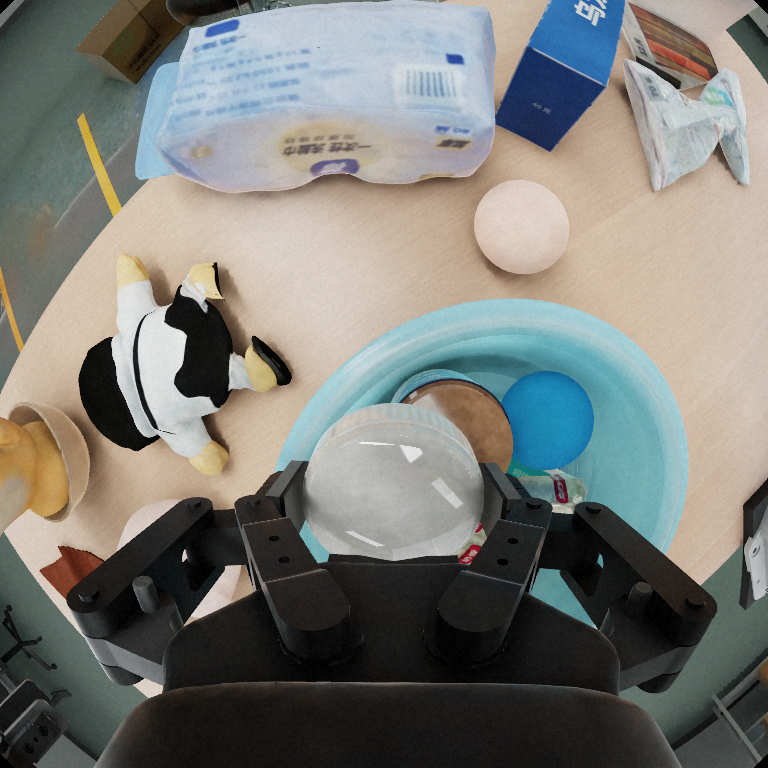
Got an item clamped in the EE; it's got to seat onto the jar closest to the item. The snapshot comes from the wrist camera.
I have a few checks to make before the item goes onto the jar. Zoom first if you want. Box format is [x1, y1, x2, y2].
[210, 280, 560, 630]
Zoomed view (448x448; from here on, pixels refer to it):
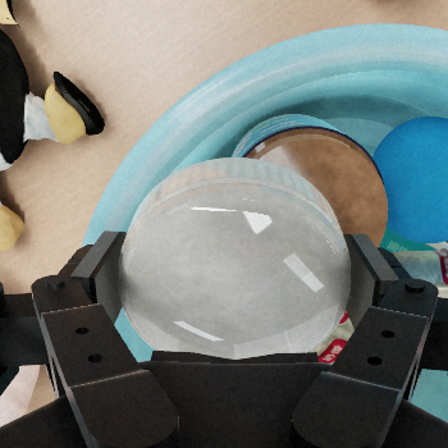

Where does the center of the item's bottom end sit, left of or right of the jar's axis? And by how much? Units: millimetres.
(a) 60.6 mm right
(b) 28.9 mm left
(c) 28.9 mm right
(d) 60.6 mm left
b

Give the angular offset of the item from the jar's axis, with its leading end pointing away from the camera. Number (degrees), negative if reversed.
-11

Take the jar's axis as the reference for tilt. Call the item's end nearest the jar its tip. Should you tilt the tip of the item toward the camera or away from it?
away

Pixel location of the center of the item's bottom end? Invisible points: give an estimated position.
(234, 256)

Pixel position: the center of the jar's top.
(310, 218)

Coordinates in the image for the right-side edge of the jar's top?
(388, 200)

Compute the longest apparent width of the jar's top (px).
161

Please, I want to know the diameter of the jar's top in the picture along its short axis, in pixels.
149

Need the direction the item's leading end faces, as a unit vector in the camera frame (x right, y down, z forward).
[0.02, -0.33, 0.94]

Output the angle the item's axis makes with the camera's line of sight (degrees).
34

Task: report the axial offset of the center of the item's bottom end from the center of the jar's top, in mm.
28.5

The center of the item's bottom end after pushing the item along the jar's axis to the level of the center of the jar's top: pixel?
(235, 227)

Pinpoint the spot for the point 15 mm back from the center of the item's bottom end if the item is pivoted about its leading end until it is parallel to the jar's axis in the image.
(234, 275)

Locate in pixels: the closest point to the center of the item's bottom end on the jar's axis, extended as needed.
(323, 245)
